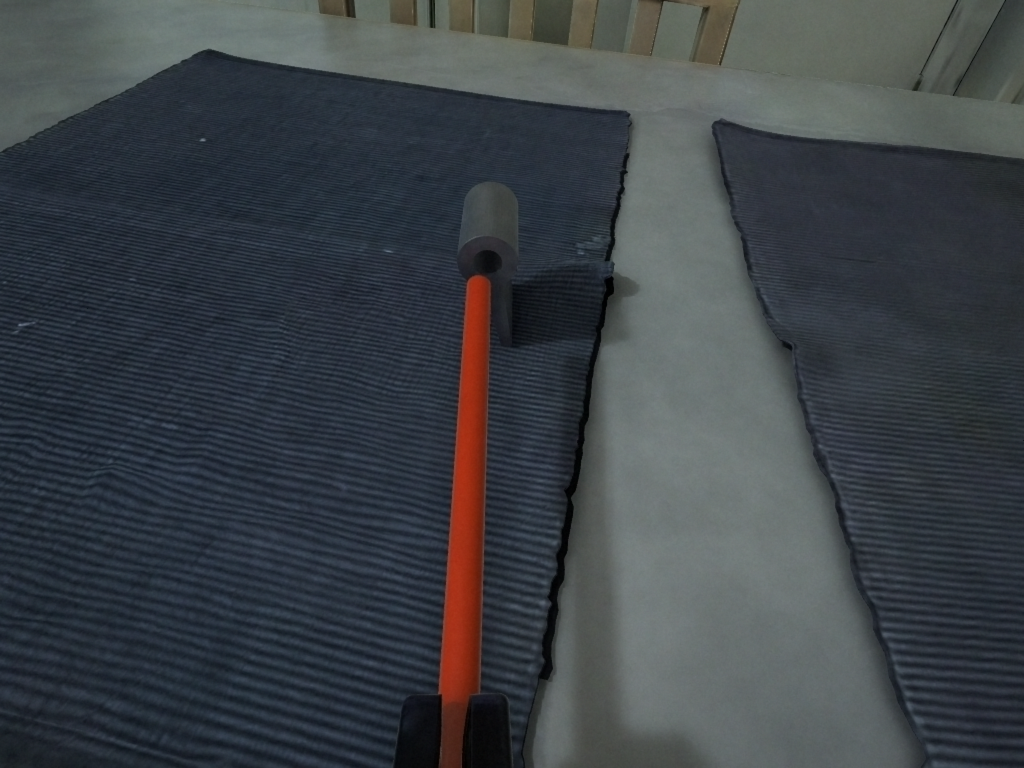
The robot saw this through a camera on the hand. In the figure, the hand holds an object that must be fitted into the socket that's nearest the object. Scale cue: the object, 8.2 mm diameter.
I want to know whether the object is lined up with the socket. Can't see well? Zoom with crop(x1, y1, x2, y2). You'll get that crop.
crop(400, 220, 530, 350)
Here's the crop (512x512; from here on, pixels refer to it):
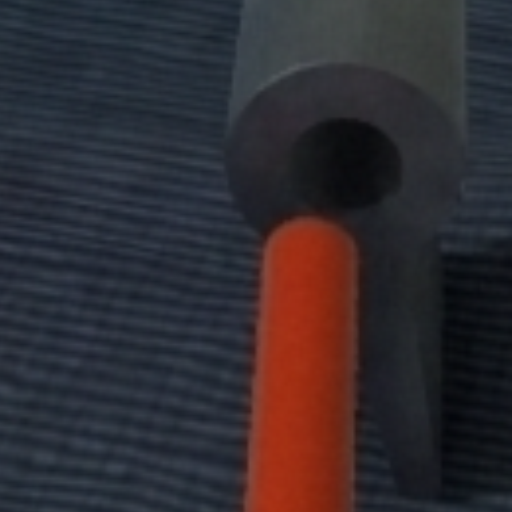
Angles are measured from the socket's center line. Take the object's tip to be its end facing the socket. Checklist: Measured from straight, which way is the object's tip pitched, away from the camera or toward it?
The tip is pitched 4° toward the camera.
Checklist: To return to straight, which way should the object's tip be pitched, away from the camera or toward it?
The tip should be pitched 4° away from the camera.
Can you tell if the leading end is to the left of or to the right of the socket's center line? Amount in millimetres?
2 mm left
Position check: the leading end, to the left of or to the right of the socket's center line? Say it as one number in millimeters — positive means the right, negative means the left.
-2
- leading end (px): (311, 253)
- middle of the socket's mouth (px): (344, 169)
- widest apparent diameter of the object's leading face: 96 px
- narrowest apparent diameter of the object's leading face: 75 px
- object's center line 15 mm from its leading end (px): (305, 372)
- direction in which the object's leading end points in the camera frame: [-0.01, -0.75, 0.66]
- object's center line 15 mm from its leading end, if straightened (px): (302, 361)
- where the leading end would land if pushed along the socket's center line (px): (317, 177)
